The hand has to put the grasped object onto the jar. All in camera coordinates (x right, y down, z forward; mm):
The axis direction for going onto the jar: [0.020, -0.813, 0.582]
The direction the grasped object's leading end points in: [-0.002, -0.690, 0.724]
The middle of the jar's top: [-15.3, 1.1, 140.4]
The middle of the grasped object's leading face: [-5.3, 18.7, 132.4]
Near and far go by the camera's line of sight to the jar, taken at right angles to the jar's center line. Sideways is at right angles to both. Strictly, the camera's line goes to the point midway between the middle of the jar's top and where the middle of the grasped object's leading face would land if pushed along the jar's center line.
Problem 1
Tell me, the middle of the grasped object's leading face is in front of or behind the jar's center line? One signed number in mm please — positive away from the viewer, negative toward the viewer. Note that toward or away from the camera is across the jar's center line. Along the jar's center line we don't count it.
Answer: 2.7

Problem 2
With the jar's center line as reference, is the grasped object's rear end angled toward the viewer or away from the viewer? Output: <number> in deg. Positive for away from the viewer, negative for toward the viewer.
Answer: -11

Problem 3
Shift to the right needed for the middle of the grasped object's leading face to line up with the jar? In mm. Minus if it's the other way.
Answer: -10.7
